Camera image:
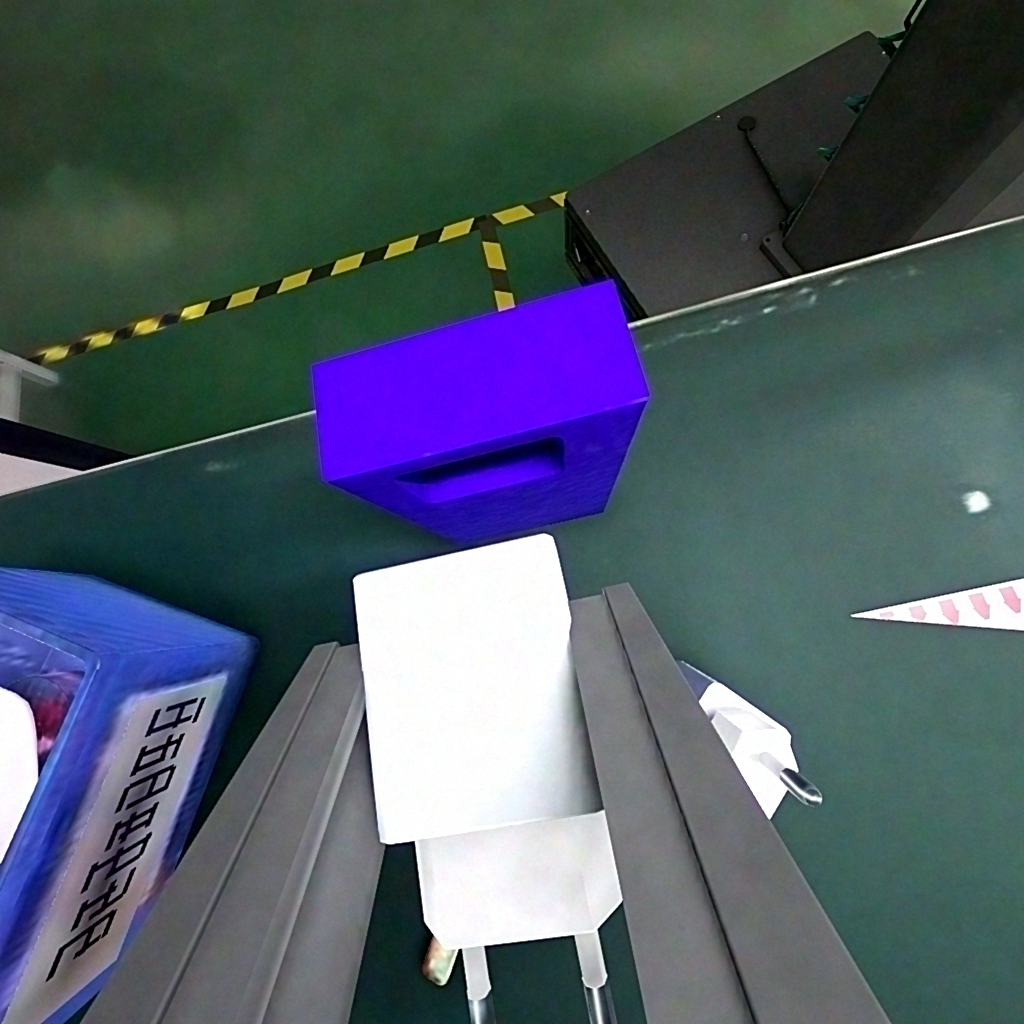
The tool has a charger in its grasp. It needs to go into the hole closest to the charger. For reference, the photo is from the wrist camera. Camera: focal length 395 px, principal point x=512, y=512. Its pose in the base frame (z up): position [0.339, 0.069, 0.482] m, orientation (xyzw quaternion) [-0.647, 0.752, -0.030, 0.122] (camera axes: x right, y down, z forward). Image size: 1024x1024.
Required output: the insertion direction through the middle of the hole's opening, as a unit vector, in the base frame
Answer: [1.00, 0.07, 0.00]
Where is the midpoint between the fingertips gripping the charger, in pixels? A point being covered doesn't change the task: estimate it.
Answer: x=481, y=660
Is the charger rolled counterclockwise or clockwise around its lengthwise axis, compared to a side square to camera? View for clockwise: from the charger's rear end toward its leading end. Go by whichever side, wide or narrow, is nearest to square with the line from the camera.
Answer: Counterclockwise
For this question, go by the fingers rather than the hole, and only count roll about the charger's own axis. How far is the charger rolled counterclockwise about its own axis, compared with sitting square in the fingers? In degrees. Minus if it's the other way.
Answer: 0
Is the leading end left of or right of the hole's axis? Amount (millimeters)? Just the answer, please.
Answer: 8 mm left
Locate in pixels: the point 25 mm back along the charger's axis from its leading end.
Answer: x=486, y=689
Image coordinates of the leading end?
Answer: x=464, y=560
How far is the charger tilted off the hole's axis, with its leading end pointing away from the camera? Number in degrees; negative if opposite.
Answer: 0
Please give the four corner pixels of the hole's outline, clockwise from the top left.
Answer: x=388, y=478, x=563, y=434, x=564, y=472, x=429, y=504
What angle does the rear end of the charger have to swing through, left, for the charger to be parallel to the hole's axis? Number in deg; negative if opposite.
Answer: 0
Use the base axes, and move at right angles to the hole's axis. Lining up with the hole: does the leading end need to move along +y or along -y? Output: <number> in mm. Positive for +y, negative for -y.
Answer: -6
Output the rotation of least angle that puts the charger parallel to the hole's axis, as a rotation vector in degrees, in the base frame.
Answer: [0, 0, 0]
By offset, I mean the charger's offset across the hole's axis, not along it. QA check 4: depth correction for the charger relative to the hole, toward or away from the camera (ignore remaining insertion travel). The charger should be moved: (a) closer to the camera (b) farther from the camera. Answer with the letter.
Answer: b
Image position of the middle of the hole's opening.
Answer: x=486, y=475
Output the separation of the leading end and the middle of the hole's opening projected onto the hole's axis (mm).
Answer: 20
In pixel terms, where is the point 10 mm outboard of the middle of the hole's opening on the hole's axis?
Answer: x=494, y=514
